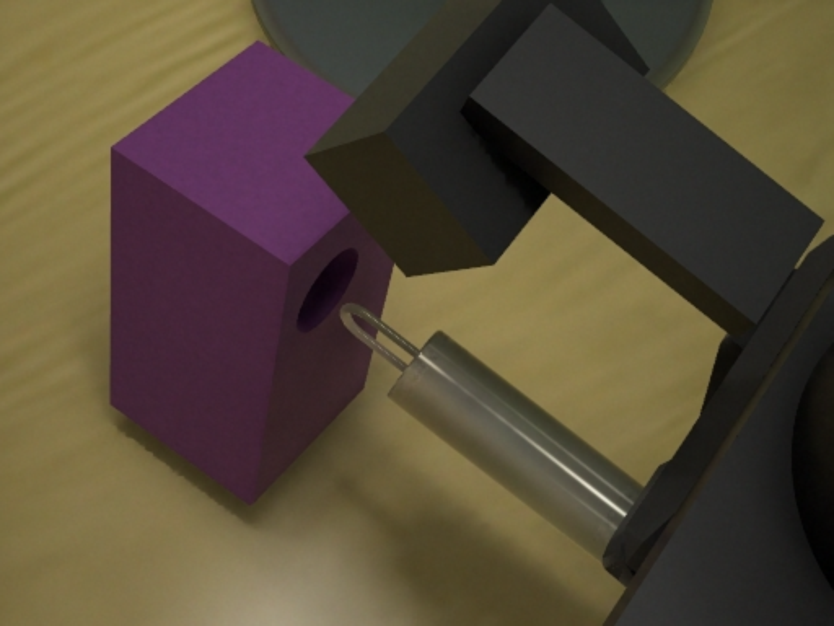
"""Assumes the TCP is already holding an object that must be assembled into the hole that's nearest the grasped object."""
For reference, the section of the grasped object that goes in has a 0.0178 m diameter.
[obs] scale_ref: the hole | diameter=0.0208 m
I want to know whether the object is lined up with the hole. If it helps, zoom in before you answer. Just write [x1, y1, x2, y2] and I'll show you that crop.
[260, 120, 620, 480]
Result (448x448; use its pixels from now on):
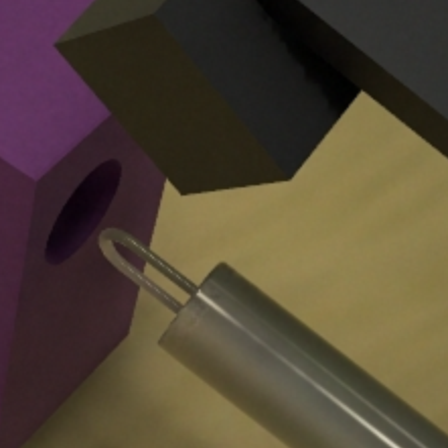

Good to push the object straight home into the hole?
No. Swing the object's rear end 4° toward the top of the picture and 11° toward the viewer, pivoting on its leading end. Shift the object 1.4 mm toward the top of the picture. Then slide it straight in.
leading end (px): [100, 233]
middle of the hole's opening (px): [83, 212]
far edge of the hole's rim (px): [99, 223]
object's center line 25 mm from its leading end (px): [220, 326]
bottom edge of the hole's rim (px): [49, 265]
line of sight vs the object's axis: 84°
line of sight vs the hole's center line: 72°
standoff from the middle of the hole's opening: 4.7 mm
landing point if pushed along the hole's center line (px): [78, 218]
